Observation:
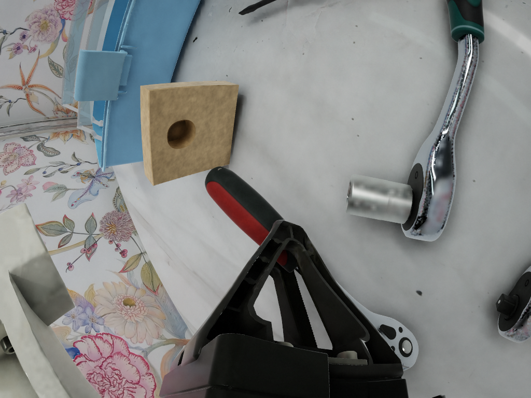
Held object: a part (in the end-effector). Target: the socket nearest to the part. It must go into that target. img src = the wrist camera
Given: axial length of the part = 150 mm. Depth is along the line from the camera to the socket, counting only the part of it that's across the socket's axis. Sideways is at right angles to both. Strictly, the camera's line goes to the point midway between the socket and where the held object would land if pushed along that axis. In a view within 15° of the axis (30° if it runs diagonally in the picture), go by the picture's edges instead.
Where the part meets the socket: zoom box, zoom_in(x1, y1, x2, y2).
zoom_in(140, 90, 300, 250)
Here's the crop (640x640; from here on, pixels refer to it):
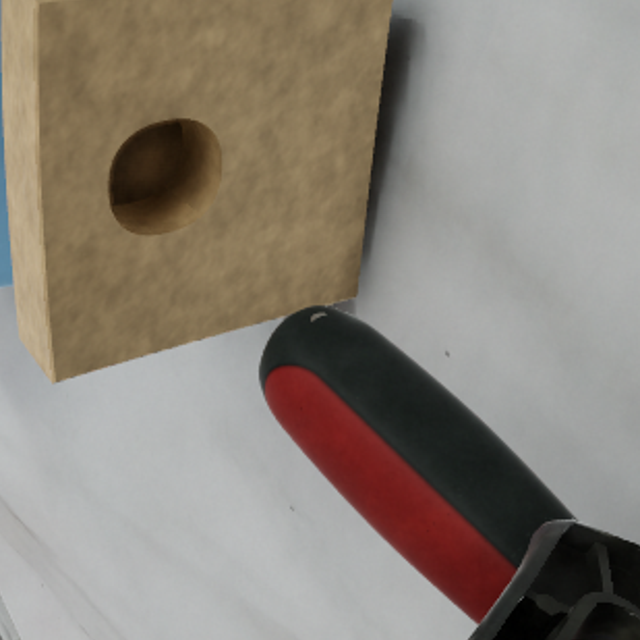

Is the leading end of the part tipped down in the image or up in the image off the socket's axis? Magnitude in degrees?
Up, 6°

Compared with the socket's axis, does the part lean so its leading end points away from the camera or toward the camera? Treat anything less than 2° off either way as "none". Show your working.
If it were straight, the part would be seen about 44° from end-on
It's seen about 60° from end-on
Its tail end leans 60 - 44 = 16° away from the camera, so its leading end points toward the camera
=> Toward

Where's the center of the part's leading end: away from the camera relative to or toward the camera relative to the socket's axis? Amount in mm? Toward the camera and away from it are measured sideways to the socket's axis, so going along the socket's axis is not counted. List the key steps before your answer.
Leading end at (287, 335), socket at (166, 177)
Gap along the axis ≈ 33.6 mm
Pushed straight in, it lands at (180, 246)
Its miss has a component of 52.9 px away from the camera
Scale that way ≈ 5.0 px/mm
Offset = 52.9 / 5.0 = 10.6 mm
=> Away, 10.6 mm

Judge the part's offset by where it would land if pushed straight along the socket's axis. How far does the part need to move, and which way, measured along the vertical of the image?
7.2 mm toward the top
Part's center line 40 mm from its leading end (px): (483, 534)
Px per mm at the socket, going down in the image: 6.4
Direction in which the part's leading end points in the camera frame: [-0.69, -0.66, 0.29]
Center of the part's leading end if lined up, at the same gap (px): (275, 258)
